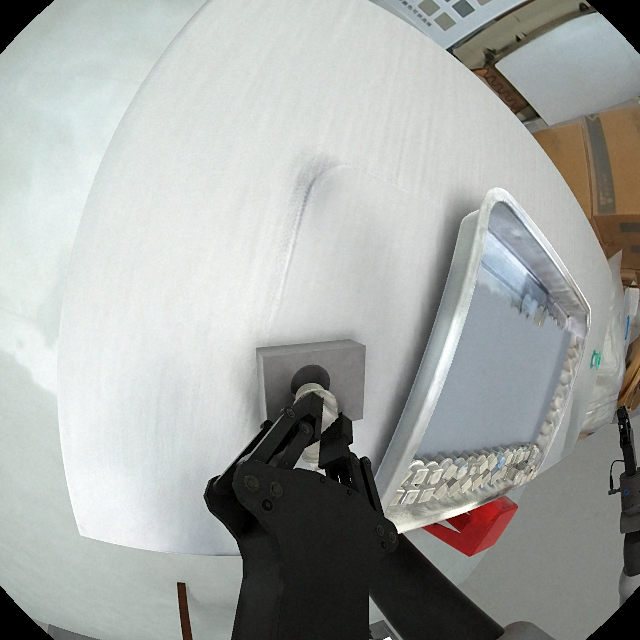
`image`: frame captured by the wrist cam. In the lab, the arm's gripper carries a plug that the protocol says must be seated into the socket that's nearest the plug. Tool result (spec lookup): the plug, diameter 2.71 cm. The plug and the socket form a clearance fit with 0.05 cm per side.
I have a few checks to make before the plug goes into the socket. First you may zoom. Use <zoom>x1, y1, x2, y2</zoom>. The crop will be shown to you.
<zoom>240, 340, 340, 440</zoom>
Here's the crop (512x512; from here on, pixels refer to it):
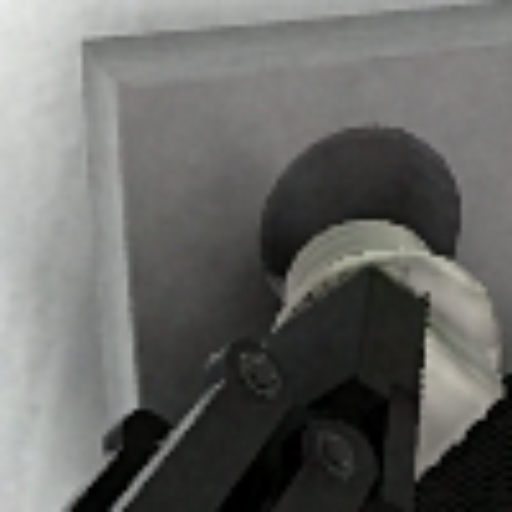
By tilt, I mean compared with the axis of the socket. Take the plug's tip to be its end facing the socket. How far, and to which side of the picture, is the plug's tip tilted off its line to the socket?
11° to the right
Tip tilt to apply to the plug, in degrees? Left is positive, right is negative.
+11°
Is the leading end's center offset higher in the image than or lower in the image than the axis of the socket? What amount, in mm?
4.6 mm lower
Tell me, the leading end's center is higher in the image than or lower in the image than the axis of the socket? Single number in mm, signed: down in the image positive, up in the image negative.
+4.6
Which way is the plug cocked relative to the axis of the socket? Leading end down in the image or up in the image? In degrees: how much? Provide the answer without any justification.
6 deg up
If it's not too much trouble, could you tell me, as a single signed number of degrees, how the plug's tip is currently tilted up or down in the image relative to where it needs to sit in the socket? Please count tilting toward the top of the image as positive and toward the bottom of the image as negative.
+6°
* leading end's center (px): (360, 285)
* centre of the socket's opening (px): (362, 228)
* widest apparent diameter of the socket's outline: 216 px
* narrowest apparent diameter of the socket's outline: 188 px
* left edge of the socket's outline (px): (258, 242)
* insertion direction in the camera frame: [-0.38, -0.13, 0.92]
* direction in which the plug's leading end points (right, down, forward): [-0.20, -0.25, 0.95]
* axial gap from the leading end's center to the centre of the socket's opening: 7.5 mm
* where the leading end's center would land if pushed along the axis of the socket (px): (340, 264)
